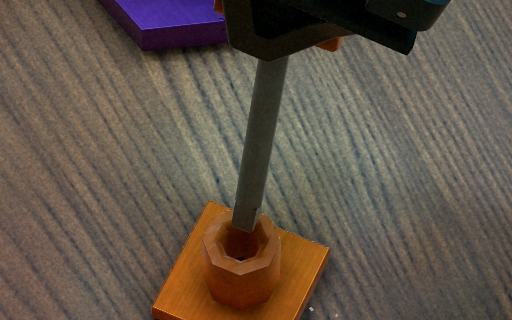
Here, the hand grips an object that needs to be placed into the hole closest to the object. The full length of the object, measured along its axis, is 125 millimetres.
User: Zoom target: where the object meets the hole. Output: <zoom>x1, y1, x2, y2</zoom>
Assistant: <zoom>190, 170, 300, 280</zoom>
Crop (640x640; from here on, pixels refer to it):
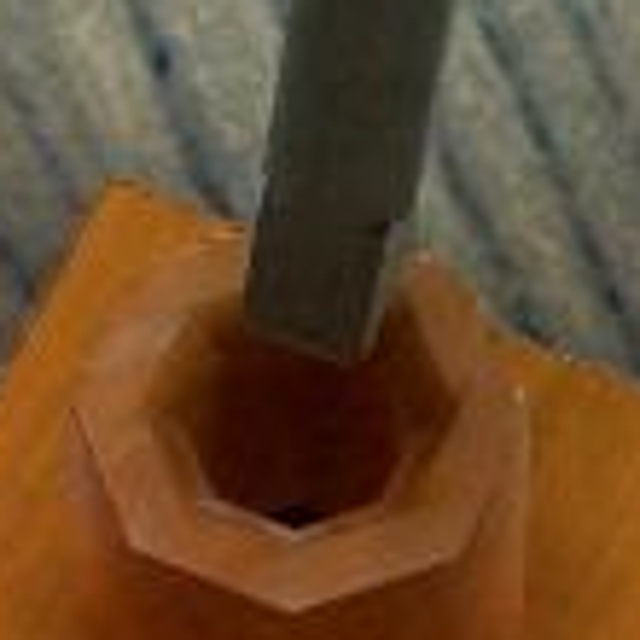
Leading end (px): (318, 314)
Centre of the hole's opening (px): (299, 408)
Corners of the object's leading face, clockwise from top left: (283, 250), (392, 289), (354, 378), (244, 340)
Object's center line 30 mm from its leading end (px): (368, 30)
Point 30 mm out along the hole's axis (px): (299, 163)
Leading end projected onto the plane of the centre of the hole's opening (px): (318, 390)
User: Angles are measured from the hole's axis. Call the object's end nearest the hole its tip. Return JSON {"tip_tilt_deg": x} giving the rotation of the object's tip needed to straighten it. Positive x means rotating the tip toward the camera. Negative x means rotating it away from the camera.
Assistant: {"tip_tilt_deg": -5}
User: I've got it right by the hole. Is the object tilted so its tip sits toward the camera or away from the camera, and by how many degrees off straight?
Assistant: Tip toward the camera, 5°
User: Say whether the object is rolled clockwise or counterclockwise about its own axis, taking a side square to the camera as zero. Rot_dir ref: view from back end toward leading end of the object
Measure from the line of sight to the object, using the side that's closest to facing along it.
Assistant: Clockwise
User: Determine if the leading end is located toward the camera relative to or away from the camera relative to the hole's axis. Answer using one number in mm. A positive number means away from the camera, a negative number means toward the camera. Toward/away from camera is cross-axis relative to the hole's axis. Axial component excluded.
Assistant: 1.3
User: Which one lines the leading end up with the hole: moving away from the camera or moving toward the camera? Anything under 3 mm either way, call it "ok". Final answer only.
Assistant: ok
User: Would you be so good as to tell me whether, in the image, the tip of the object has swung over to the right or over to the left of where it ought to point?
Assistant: It has swung 5° over to the left.
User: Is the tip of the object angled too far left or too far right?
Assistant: Too far left
